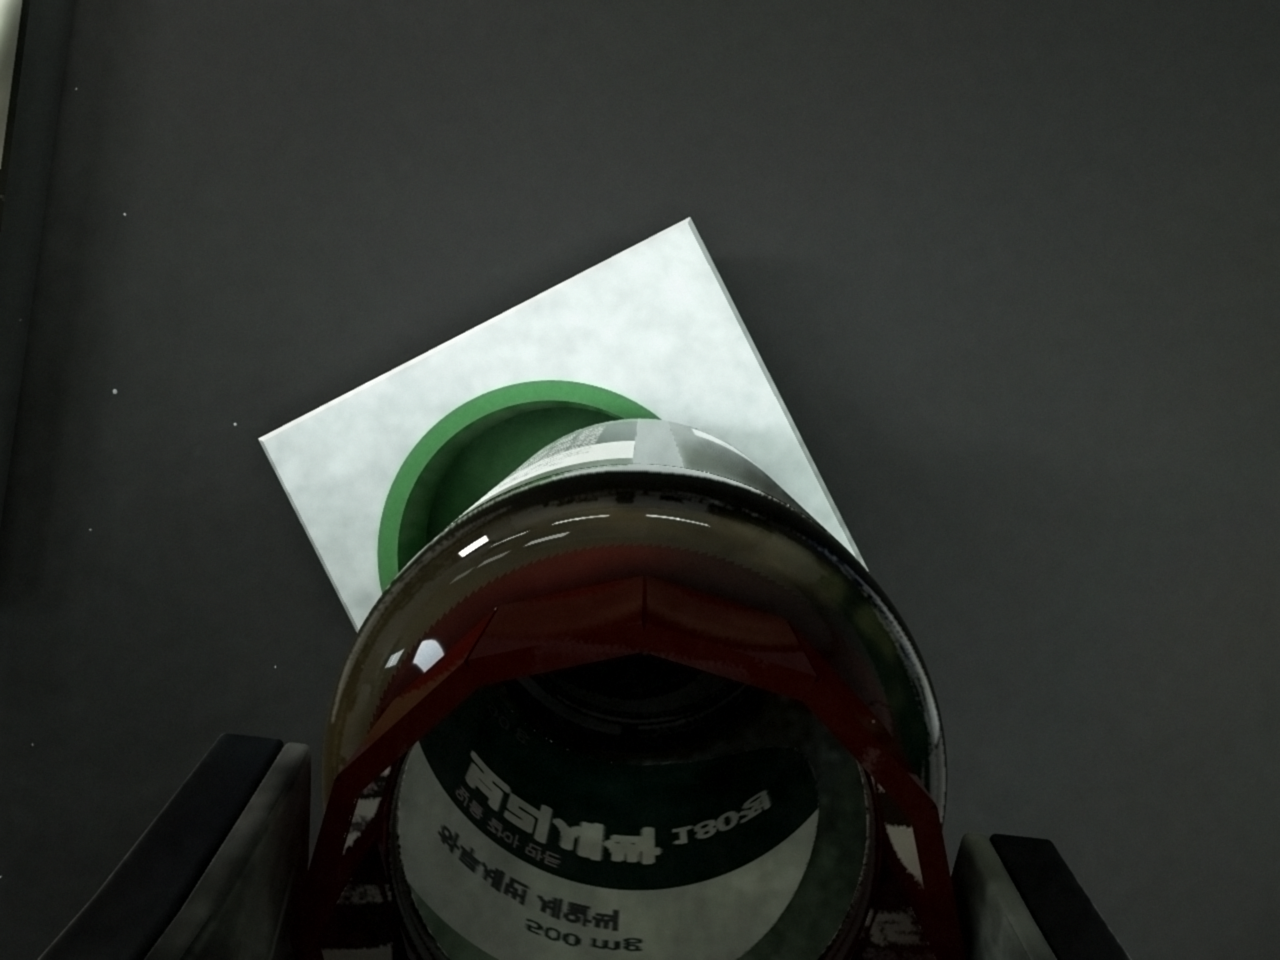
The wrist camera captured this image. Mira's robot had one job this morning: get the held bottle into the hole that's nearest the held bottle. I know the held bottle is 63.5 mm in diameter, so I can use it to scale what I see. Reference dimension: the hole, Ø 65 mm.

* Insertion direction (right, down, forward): [0.02, -0.02, 1.00]

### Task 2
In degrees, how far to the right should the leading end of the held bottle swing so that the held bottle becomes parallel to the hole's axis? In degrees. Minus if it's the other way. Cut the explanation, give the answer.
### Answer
1

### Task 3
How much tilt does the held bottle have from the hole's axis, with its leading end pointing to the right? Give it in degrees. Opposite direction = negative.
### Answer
-1
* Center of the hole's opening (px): (551, 555)
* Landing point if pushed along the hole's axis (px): (641, 571)

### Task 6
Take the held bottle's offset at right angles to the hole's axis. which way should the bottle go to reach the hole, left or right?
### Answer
left

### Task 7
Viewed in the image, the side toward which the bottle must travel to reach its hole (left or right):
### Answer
Left

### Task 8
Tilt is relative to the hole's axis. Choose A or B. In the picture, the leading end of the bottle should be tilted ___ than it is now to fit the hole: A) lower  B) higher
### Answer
A

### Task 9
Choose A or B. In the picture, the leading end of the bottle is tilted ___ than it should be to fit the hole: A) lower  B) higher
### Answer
B
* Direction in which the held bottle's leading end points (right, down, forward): [0.01, -0.13, 0.99]
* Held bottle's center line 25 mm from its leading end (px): (638, 616)
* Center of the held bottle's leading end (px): (640, 580)

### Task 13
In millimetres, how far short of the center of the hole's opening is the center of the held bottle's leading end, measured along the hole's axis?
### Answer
Hard to tell when looking along the axis: roughly 4 to 25 mm. A side view would help.

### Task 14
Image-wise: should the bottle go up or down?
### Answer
Up

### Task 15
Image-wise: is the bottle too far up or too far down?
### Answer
Too far down
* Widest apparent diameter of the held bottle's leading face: 311 px
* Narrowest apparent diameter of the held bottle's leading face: 302 px
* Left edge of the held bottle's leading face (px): (484, 580)
